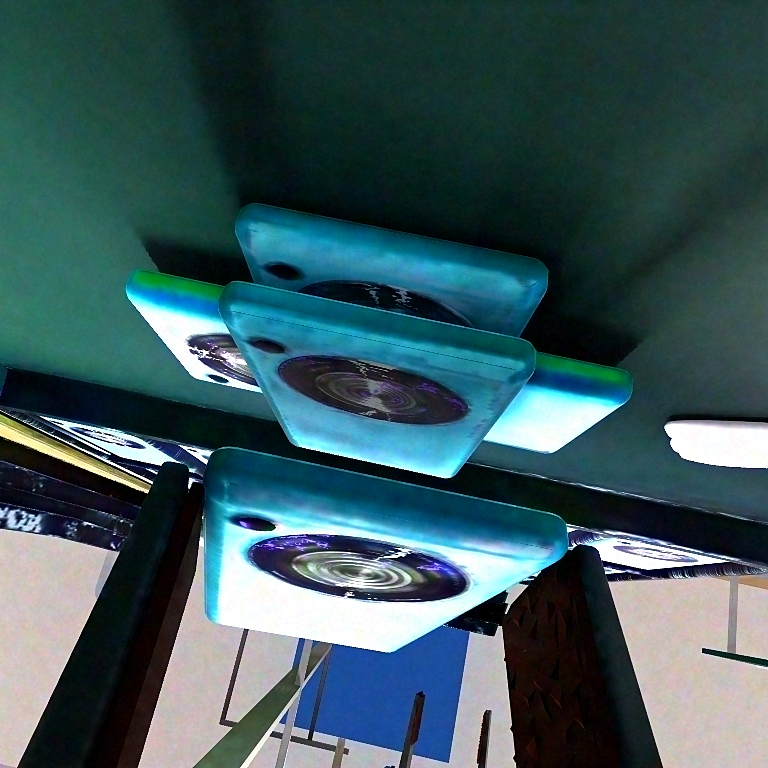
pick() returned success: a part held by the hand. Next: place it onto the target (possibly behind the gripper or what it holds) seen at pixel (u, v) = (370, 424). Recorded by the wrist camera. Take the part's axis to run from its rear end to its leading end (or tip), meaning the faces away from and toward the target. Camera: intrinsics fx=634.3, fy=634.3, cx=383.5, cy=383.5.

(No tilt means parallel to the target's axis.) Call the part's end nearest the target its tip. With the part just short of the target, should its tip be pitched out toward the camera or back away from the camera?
Out toward the camera
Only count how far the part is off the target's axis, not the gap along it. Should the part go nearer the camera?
No
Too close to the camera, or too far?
Too close.
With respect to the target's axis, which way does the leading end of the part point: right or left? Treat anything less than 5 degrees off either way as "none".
none
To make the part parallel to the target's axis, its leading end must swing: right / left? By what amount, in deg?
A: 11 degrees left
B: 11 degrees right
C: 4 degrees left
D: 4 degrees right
D
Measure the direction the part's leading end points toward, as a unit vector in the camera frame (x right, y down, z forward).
[0.12, -0.84, 0.53]
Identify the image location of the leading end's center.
[338, 568]
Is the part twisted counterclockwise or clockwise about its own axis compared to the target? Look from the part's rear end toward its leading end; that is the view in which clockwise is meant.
clockwise
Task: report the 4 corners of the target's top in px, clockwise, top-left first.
[215, 316], [529, 381], [451, 481], [289, 446]
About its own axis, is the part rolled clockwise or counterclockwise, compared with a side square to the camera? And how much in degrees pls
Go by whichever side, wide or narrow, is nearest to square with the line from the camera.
clockwise, 8 degrees
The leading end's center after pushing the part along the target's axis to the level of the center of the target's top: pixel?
[372, 417]
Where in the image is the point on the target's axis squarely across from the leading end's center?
[337, 568]
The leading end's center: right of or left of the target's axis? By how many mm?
0 mm
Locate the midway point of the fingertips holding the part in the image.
[370, 556]
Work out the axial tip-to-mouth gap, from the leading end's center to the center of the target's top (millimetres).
34 mm
